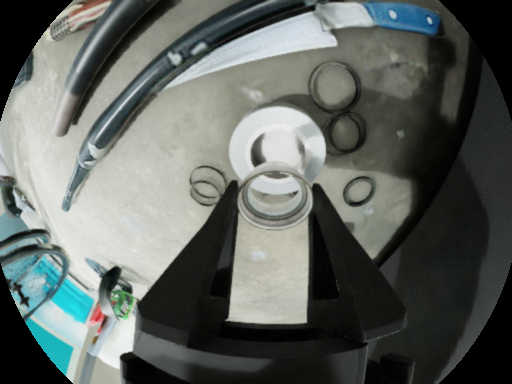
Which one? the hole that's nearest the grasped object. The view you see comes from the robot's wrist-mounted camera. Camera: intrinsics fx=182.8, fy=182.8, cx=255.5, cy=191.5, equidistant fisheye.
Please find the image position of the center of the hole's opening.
x=277, y=155
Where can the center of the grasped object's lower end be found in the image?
x=274, y=185
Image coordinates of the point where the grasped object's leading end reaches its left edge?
x=246, y=186
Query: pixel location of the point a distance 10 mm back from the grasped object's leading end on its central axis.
x=274, y=196
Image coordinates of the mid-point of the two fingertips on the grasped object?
x=275, y=187
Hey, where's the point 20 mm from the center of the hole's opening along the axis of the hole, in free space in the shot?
x=278, y=169
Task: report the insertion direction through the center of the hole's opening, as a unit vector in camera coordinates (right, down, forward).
[0.08, -0.60, 0.80]
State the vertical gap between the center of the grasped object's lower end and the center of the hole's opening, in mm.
31.5
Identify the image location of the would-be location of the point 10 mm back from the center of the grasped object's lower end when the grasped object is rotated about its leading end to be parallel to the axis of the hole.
x=274, y=195
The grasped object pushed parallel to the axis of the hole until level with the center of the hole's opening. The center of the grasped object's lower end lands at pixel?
x=274, y=161
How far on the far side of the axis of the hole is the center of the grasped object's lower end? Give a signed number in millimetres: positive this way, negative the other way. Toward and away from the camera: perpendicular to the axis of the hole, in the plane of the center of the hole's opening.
4.8
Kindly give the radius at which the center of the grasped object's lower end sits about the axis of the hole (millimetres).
5.7
